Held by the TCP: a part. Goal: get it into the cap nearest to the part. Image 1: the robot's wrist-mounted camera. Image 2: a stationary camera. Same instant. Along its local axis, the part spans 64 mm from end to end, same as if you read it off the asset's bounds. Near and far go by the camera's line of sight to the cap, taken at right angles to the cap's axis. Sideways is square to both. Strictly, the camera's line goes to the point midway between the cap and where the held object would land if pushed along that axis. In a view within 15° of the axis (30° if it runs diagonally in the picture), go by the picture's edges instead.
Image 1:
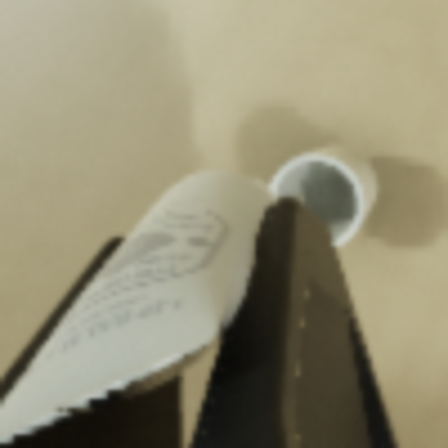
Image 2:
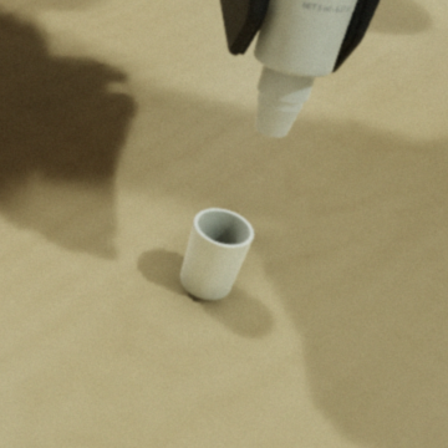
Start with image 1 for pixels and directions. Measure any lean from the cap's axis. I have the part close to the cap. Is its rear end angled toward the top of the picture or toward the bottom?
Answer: Bottom

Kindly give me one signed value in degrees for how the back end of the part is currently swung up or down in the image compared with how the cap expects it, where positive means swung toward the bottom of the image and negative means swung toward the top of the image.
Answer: +6°

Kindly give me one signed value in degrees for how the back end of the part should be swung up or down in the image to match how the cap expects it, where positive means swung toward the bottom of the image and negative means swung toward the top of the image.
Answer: -6°

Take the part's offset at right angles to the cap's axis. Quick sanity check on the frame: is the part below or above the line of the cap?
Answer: Above

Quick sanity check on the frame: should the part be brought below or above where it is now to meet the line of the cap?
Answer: Below

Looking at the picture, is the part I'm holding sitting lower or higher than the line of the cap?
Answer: higher

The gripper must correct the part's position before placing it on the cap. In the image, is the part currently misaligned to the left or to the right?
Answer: To the left

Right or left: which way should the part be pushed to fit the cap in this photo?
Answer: It should be pushed to the right.

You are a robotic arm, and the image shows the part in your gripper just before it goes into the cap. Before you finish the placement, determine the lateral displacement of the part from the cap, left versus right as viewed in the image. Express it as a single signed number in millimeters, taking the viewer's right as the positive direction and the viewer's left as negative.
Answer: -2.7 mm
